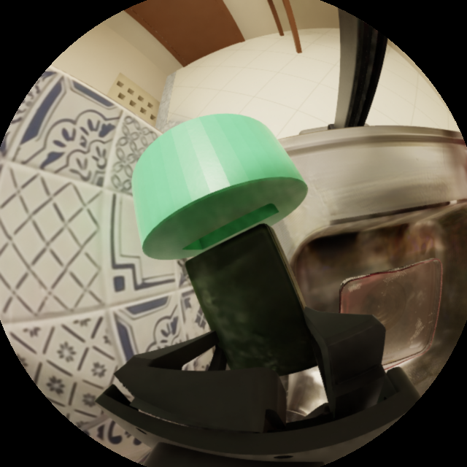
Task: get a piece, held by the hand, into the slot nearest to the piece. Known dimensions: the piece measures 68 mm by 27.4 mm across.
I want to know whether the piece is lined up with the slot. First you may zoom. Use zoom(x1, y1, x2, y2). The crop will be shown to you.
zoom(80, 190, 310, 420)
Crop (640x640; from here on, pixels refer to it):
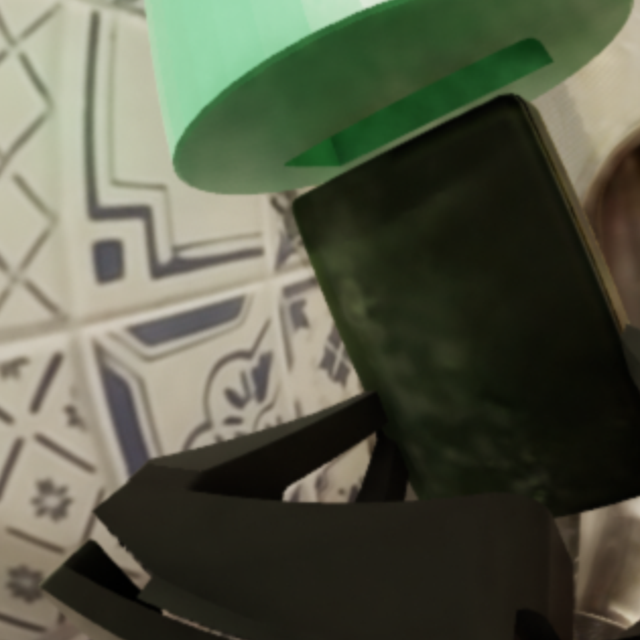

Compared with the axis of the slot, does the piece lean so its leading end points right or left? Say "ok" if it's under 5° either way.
ok

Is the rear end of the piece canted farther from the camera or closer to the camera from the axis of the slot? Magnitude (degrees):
0°

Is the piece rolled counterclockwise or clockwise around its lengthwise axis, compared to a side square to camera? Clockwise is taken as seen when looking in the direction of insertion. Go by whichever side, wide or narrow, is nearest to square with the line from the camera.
Counterclockwise

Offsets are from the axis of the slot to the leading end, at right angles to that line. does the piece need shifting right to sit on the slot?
yes

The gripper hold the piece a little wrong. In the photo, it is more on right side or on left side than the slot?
Left side
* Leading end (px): x=405, y=149
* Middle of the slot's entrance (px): x=416, y=112
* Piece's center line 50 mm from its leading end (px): x=479, y=328
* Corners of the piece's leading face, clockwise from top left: x=281, y=199, x=506, y=84, x=528, y=98, x=336, y=193
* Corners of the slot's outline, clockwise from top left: x=272, y=167, x=533, y=31, x=554, y=61, x=340, y=166
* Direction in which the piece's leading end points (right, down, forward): [-0.38, -0.90, 0.23]
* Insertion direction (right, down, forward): [-0.36, -0.90, 0.22]
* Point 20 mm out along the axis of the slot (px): x=444, y=184
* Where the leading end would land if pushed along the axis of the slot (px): x=394, y=123
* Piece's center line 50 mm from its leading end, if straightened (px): x=476, y=329
